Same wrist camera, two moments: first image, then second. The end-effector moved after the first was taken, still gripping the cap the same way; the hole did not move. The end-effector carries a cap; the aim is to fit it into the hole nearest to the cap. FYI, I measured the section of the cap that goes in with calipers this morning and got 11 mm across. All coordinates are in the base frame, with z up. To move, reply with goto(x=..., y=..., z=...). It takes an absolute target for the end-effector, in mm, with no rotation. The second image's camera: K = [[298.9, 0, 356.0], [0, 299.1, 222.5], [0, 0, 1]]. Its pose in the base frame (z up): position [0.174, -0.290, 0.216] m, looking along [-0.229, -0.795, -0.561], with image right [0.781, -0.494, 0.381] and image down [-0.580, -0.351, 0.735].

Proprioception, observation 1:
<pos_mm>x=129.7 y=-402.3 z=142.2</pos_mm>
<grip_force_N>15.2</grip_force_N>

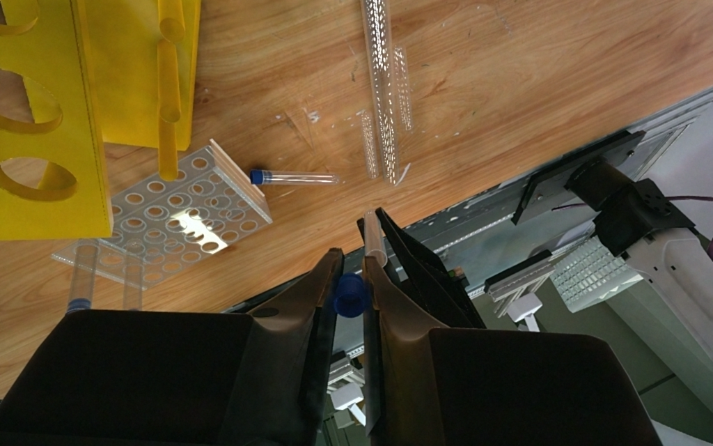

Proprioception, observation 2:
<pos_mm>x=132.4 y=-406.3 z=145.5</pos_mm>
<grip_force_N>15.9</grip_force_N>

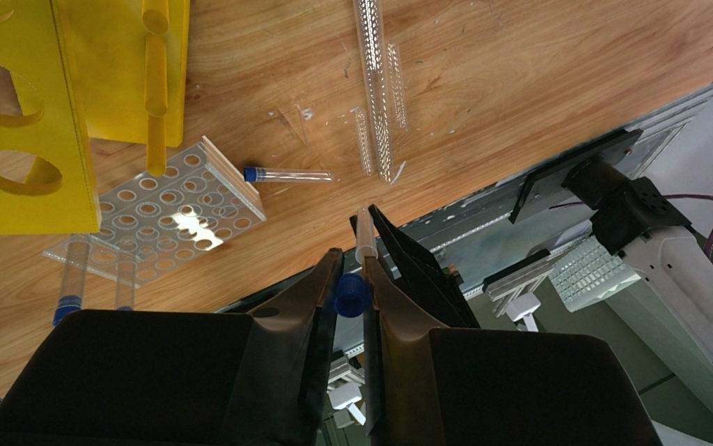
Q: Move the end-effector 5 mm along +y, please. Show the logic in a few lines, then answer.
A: Now at x=132.4 y=-406.3 z=145.5
Move by x=0.0 y=5.0 z=0.0
x: 132.4 + 0.0 = 132.4
y: -406.3 + 5.0 = -401.3
z: 145.5 + 0.0 = 145.5
=> goto(x=132.4, y=-401.3, z=145.5)

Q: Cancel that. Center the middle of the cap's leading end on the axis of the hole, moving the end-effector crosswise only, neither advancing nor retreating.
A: goto(x=136.7, y=-411.4, z=149.6)

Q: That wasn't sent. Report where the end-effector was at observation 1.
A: x=129.7 y=-402.3 z=142.2
